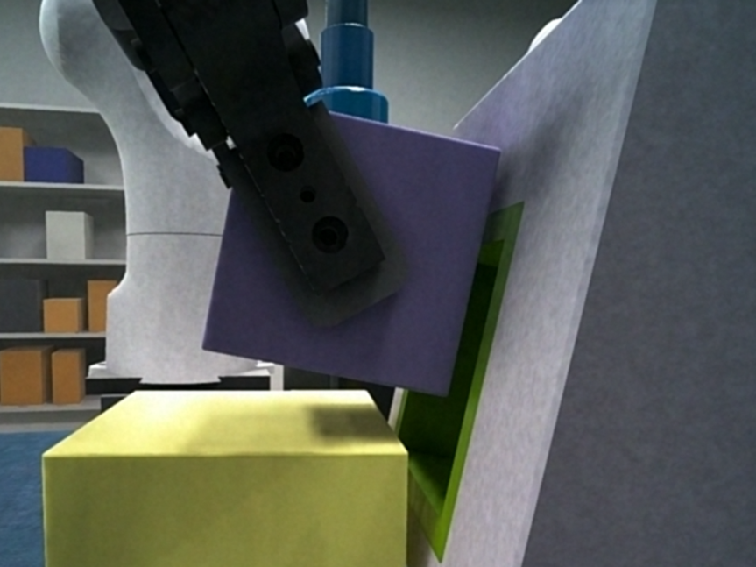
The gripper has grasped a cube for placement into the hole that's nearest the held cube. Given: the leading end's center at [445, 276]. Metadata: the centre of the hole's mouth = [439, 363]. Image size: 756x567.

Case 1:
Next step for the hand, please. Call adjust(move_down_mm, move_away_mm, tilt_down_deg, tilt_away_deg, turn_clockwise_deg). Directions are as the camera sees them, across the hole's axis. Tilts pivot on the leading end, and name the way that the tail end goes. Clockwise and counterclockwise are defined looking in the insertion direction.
adjust(20.4, -2.6, -1, 0, 0)
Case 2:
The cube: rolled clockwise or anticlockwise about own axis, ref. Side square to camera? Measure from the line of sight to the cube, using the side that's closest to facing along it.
anticlockwise
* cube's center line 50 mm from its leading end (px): [237, 233]
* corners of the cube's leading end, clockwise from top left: [443, 187], [502, 148], [448, 398], [405, 365]
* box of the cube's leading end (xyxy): [405, 148, 502, 398]
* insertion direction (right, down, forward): [0.98, 0.20, 0.06]
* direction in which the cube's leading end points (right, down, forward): [0.98, 0.19, 0.06]
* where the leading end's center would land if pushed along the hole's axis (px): [455, 278]
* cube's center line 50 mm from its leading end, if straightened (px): [237, 231]
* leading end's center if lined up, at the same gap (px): [428, 361]
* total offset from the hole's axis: 20.5 mm
